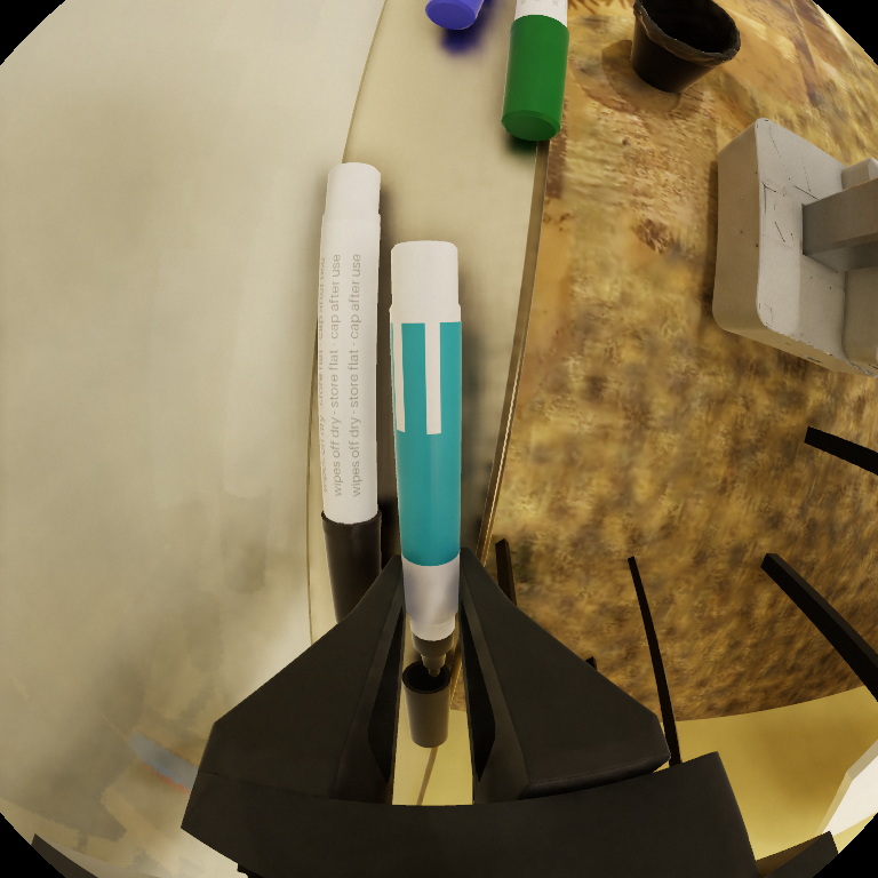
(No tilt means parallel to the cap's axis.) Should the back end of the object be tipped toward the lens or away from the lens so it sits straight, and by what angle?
Away from the lens, 6°
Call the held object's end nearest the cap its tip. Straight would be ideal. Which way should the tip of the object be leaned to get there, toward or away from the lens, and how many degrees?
Toward the lens, 6°
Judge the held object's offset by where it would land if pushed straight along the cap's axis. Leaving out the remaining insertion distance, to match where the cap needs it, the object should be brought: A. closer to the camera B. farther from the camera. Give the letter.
B
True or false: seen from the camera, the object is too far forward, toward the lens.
True
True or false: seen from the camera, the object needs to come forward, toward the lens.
False
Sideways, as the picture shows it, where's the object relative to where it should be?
Too far right
